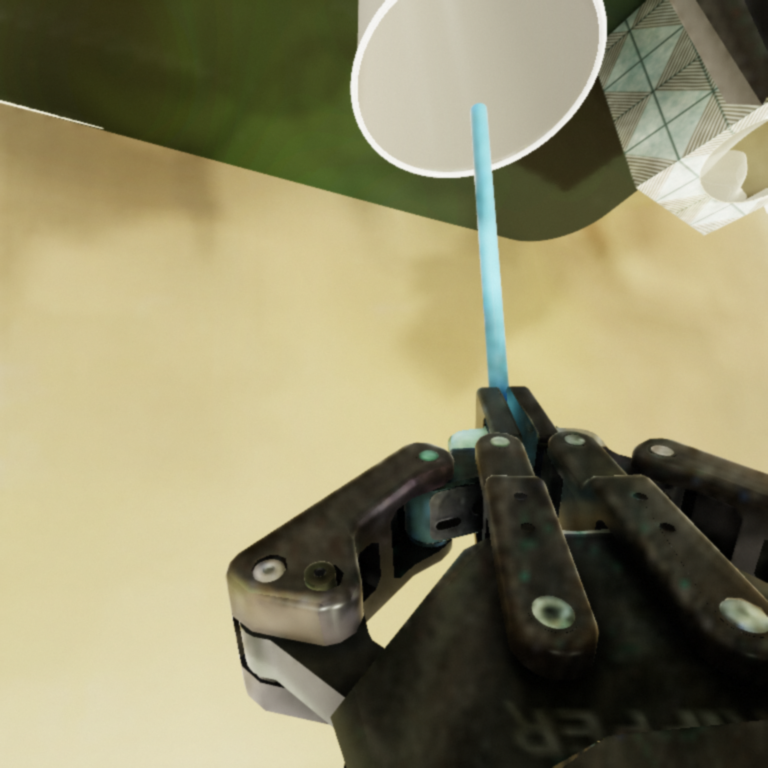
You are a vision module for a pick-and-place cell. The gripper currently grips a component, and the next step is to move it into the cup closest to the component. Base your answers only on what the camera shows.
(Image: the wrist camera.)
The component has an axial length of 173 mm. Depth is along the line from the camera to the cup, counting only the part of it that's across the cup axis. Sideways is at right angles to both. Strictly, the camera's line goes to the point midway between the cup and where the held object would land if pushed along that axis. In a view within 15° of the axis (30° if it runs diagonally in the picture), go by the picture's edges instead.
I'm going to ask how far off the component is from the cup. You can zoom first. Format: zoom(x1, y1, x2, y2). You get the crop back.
zoom(300, 0, 740, 440)
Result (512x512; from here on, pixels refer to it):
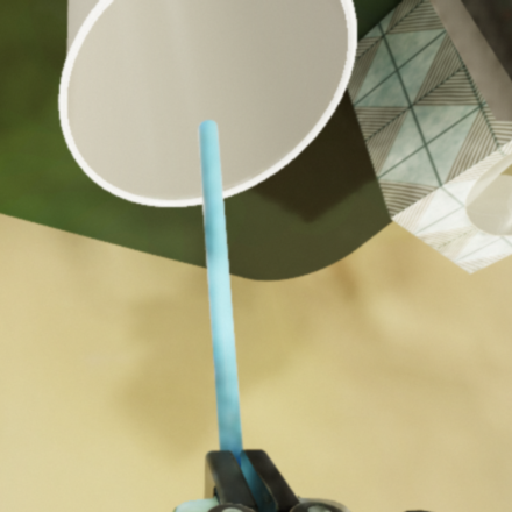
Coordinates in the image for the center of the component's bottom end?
(207,126)
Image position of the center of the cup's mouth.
(204,102)
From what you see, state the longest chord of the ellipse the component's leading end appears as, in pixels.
20 px
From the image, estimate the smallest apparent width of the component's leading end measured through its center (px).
15 px
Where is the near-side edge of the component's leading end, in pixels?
(205,118)
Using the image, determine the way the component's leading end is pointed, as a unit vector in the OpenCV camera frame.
[-0.01, -0.96, 0.28]
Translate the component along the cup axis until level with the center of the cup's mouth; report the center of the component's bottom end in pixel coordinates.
(205,115)
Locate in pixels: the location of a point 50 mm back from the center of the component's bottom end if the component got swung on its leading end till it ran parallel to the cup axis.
(234,243)
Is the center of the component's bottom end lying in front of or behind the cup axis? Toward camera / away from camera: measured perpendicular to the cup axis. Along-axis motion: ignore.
behind
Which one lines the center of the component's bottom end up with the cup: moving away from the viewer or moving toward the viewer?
toward
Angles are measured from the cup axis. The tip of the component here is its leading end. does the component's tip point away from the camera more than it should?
no
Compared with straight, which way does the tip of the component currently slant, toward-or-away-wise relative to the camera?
Toward the camera
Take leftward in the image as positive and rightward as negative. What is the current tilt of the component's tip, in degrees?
-7°
